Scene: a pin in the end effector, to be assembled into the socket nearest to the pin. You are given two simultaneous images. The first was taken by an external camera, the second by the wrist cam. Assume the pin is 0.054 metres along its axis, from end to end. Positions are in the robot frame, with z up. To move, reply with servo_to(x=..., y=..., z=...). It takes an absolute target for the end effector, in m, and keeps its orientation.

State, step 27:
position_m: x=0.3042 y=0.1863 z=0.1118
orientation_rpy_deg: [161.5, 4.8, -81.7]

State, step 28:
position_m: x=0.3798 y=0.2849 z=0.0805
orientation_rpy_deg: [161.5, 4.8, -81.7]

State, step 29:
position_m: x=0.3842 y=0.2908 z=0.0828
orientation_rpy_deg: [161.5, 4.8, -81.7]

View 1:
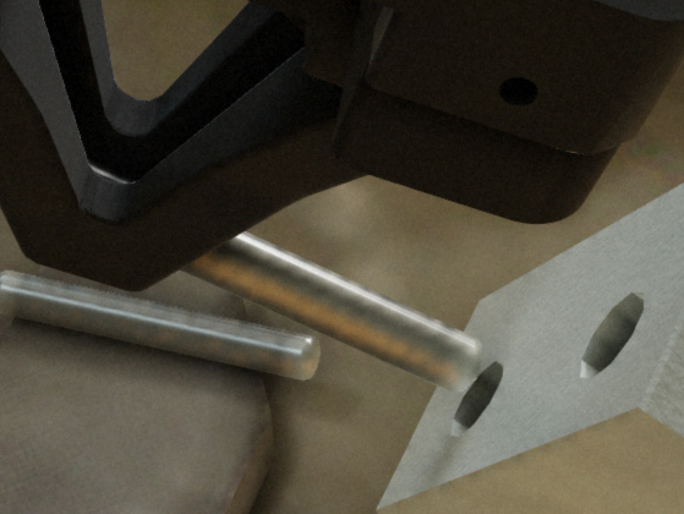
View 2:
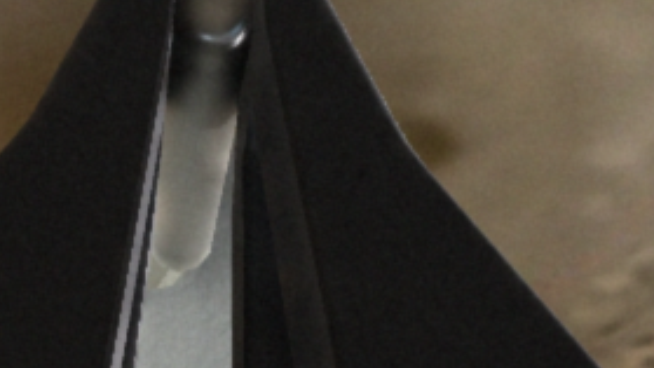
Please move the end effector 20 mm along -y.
servo_to(x=0.3842, y=0.2708, z=0.0828)
